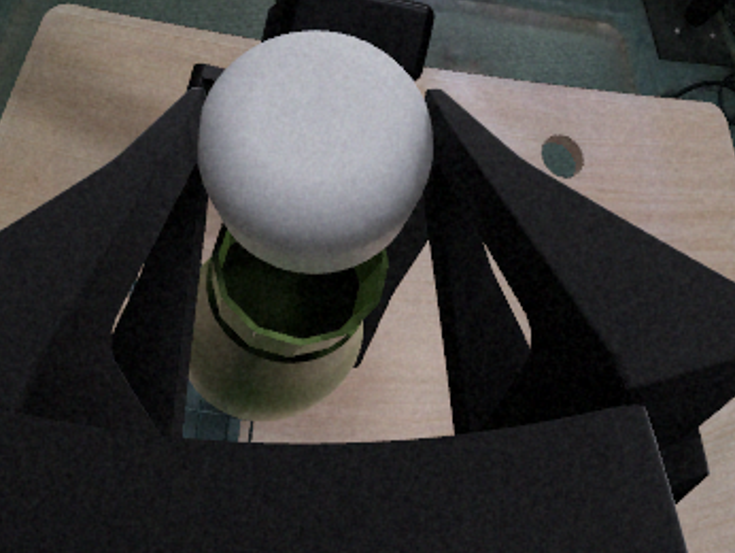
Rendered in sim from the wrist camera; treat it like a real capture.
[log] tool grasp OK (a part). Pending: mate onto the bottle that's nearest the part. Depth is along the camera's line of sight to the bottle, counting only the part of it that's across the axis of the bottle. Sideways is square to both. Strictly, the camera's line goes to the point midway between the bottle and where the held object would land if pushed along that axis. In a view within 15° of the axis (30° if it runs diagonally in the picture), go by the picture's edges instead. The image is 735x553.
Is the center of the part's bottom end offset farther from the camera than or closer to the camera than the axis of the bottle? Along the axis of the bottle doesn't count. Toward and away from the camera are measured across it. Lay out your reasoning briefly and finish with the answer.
Lower end at [314, 172], bottle at [301, 259]
Gap along the axis ≈ 8.8 mm
Pushed straight on, it lands at [308, 187]
Its miss has a component of 69.2 px farther from the camera
Scale that way ≈ 4.3 px/mm
Offset = 69.2 / 4.3 = 16.1 mm
=> Farther
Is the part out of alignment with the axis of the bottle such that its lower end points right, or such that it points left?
Right
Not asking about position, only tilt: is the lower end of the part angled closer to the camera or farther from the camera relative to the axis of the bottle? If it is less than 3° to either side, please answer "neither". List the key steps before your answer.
Lower end at [314, 172]
30 mm back along its center line: [317, 117]
If it were straight, that would be at [339, 106]
The difference has a component of 18.0 px closer to the camera
At about 5.2 px/mm, that's 18.0 / 5.2 = 3.5 mm
Its tail end leans asin(3.5 / 30) = 7° that way, so its lower end points farther from the camera
=> Farther
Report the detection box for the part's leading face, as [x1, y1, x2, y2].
[211, 81, 417, 274]
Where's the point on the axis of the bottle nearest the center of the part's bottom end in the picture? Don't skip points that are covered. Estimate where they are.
[307, 248]
